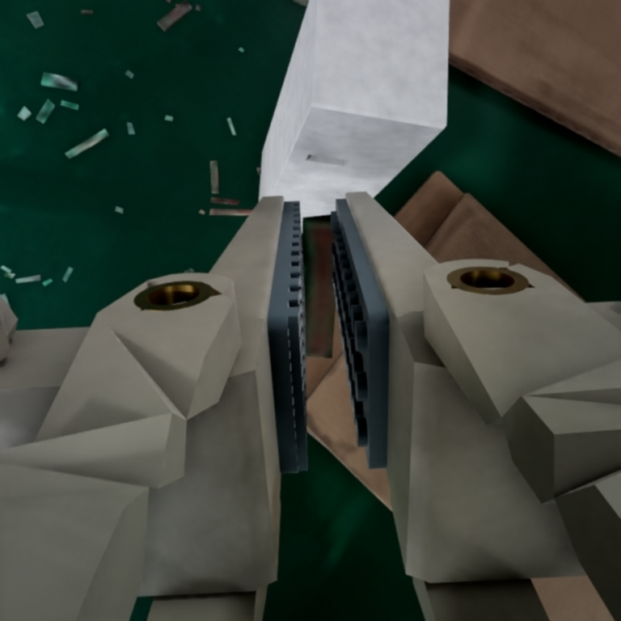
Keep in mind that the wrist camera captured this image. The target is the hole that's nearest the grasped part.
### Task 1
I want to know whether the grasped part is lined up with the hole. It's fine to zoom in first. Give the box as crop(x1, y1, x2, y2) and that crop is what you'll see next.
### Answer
crop(140, 90, 440, 390)
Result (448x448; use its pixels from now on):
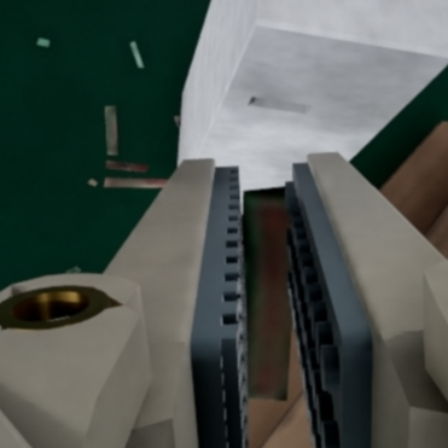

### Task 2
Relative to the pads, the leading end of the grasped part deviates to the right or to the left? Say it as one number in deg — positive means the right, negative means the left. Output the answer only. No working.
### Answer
6

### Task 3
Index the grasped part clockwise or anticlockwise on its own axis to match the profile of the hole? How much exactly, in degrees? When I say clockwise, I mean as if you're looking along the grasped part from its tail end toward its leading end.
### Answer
Clockwise, 12°

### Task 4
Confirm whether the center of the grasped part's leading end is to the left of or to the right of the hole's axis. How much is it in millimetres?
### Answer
Left, 0.5 mm

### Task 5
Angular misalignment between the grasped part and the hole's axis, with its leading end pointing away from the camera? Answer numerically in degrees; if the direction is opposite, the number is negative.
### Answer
-6
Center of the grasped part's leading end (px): (272, 184)
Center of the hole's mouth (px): (279, 105)
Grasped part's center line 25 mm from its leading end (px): (262, 366)
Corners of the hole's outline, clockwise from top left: (251, 96), (312, 105), (306, 113), (247, 105)
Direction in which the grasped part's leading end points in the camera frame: [0.05, -1.00, 0.03]
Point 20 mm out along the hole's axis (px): (272, 245)
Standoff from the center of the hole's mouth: 11.4 mm
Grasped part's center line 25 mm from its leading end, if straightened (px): (262, 365)
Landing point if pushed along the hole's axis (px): (276, 105)
